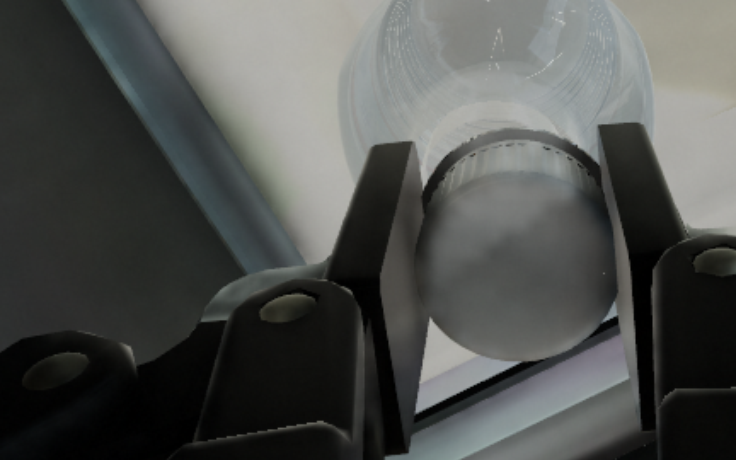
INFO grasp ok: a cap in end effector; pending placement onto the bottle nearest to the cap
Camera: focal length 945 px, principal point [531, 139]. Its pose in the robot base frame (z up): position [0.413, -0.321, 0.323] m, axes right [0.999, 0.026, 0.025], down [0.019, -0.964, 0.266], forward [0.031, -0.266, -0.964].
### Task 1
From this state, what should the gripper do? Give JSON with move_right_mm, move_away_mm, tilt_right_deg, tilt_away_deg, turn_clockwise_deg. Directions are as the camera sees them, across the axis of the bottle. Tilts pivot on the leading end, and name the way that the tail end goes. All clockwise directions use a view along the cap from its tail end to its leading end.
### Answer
{"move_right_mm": -3.3, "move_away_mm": -1.9, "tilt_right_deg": 1, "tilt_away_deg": -2, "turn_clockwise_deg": 0}
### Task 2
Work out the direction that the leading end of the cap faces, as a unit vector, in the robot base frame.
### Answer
[0.01, 0.03, -1.00]
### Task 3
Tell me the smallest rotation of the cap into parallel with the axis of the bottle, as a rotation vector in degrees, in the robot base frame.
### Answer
[-2, 1, 0]
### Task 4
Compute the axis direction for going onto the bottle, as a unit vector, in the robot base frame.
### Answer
[0.00, 0.00, -1.00]
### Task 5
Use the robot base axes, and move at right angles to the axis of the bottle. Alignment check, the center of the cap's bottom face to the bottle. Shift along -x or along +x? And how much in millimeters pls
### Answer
-x, 3.3 mm
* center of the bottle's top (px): [494, 192]
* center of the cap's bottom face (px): [518, 221]
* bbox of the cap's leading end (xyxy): [418, 126, 617, 311]
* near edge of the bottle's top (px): [494, 116]
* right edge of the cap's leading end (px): [617, 222]
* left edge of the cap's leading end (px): [418, 221]
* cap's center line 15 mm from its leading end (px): [518, 267]
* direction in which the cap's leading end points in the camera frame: [-0.01, -0.29, 0.96]
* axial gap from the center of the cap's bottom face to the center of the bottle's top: 6.9 mm
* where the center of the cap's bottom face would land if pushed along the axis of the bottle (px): [517, 204]
